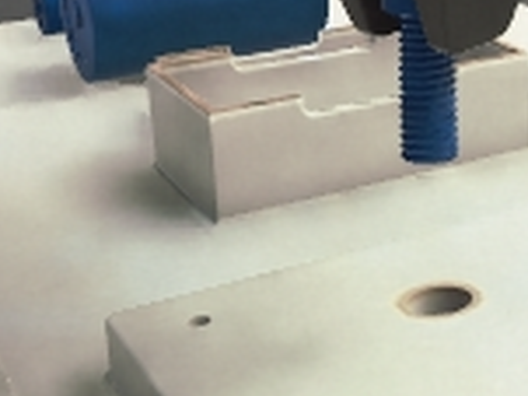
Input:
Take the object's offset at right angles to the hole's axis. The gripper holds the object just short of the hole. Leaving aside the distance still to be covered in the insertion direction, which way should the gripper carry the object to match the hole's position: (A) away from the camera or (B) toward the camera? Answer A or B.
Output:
A
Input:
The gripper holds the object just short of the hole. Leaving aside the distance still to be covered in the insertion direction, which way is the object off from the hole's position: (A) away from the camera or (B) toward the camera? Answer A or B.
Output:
B
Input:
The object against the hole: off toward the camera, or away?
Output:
toward the camera
